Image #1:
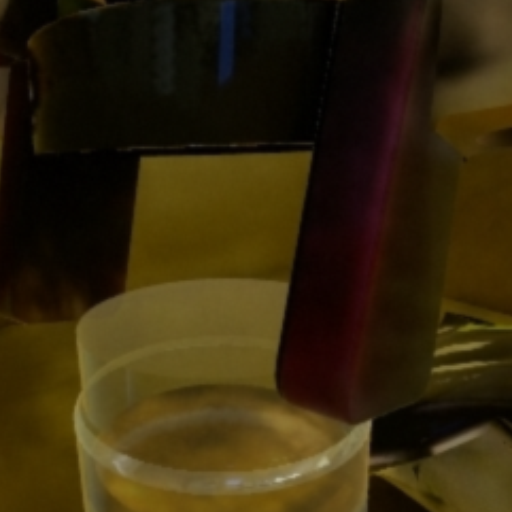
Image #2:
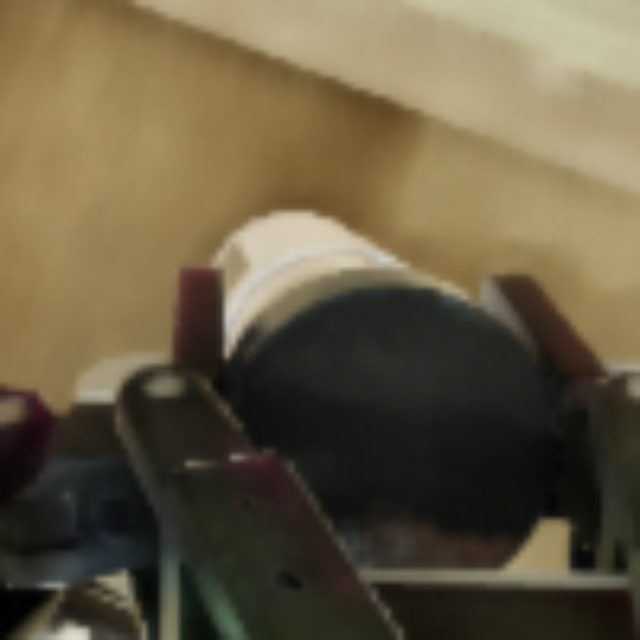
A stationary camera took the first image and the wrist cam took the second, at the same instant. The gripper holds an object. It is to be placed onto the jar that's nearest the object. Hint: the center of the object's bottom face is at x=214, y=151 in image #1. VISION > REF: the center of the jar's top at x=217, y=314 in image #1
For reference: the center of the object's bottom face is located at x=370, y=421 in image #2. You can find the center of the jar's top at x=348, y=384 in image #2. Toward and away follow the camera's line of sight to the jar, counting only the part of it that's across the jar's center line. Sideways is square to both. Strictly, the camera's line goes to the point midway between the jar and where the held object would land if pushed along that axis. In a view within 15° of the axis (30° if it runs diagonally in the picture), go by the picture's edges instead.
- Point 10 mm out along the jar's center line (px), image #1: x=215, y=245
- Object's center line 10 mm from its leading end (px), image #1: x=213, y=68
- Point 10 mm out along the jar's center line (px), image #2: x=358, y=400
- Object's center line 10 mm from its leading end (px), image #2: x=386, y=447
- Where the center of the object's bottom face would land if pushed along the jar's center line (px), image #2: x=346, y=383
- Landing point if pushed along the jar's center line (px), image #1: x=218, y=315
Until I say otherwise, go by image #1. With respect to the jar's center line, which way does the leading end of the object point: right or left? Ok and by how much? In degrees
0 degrees
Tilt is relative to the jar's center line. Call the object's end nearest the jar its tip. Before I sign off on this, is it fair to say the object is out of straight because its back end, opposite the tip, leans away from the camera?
Yes
